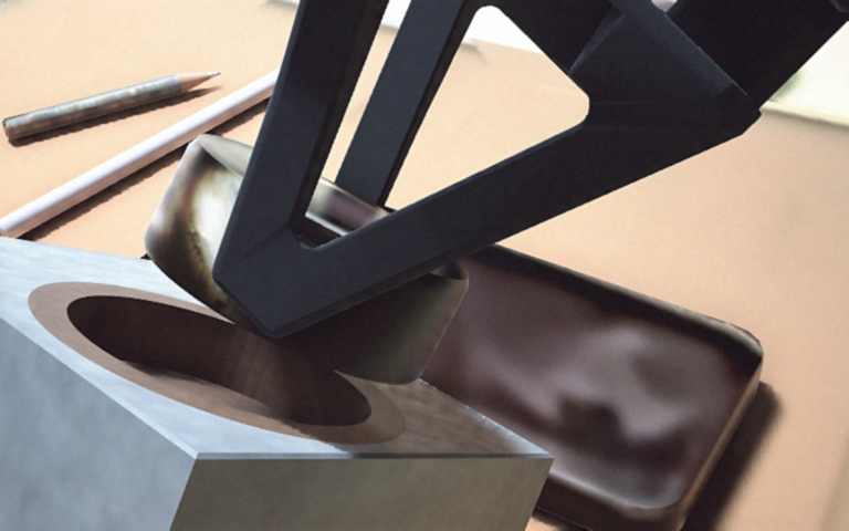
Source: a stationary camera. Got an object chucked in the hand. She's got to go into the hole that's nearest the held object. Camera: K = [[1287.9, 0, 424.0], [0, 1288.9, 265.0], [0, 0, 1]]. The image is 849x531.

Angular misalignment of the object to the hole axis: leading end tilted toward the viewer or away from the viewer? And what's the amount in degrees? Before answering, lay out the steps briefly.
Leading end at (283, 306)
20 mm back along its center line: (335, 205)
If it were straight, that would be at (323, 199)
The difference has a component of 0.4 px toward the viewer
At about 0.64 px/mm, that's 0.4 / 0.64 = 0.6 mm
Its rear end leans asin(0.6 / 20) = 2° that way, so its leading end points away from the viewer
=> 2 degrees away

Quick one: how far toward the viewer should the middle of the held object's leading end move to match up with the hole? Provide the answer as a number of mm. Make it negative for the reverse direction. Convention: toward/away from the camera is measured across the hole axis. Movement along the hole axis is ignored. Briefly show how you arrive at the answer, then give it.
Leading end at (283, 306), hole at (223, 357)
Gap along the axis ≈ 11.3 mm
Pushed straight in, it lands at (261, 365)
Its miss has a component of 5.4 px away from the viewer
Scale that way ≈ 1.41 px/mm
Offset = 5.4 / 1.41 = 3.8 mm
=> 3.8

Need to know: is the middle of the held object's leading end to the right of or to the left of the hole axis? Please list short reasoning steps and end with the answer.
Leading end at (283, 306), hole at (223, 357)
Gap along the axis ≈ 11.3 mm
Pushed straight in, it lands at (261, 365)
Its miss has a component of 38.9 px to the right
Scale that way ≈ 5.78 px/mm
Offset = 38.9 / 5.78 = 6.7 mm
=> right

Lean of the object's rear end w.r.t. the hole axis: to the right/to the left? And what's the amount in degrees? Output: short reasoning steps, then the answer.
Leading end at (283, 306)
20 mm back along its center line: (335, 205)
If it were straight, that would be at (323, 199)
The difference has a component of 13.5 px to the right
At about 5.81 px/mm, that's 13.5 / 5.81 = 2.3 mm
Its rear end leans asin(2.3 / 20) = 7° that way, so its leading end points to the left
=> 7 degrees right
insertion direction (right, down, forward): [-0.36, 0.92, 0.13]
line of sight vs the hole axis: 76 degrees
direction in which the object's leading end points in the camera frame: [-0.47, 0.87, 0.15]
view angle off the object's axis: 77 degrees
